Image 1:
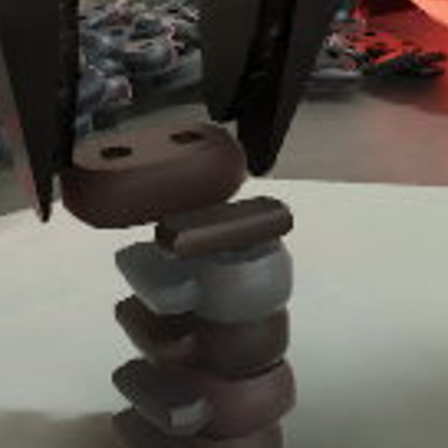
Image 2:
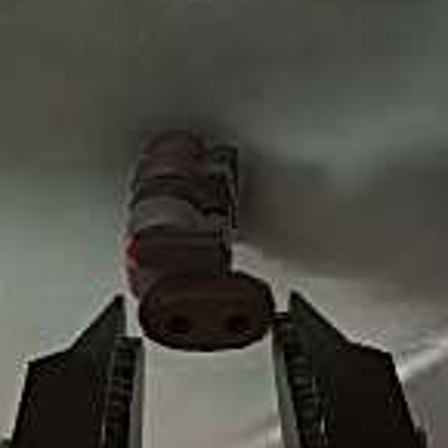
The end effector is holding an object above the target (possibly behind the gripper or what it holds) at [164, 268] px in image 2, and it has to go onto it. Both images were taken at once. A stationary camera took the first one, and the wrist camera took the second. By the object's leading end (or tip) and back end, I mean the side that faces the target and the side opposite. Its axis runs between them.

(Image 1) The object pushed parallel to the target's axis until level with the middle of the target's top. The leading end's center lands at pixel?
(159, 238)
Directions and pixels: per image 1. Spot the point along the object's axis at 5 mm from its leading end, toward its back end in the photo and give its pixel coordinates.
(152, 162)
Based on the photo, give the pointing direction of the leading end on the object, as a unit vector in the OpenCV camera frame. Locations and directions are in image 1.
[0.07, 0.96, 0.28]
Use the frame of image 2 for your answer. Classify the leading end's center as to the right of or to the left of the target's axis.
right
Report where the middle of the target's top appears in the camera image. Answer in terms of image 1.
(219, 232)
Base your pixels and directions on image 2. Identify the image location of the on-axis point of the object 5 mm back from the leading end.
(207, 316)
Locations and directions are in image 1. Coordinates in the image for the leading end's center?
(156, 202)
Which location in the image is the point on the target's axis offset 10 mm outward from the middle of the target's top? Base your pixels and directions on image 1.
(214, 154)
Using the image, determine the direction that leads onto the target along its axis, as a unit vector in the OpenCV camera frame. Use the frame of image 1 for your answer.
[0.06, 0.96, 0.26]
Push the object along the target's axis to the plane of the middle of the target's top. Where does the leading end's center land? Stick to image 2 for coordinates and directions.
(205, 278)
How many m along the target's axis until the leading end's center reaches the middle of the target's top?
0.0047 m
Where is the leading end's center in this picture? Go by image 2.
(206, 296)
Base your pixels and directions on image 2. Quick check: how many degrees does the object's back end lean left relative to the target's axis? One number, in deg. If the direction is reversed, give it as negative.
-1
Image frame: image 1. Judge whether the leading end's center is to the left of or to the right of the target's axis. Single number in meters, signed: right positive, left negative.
-0.0072
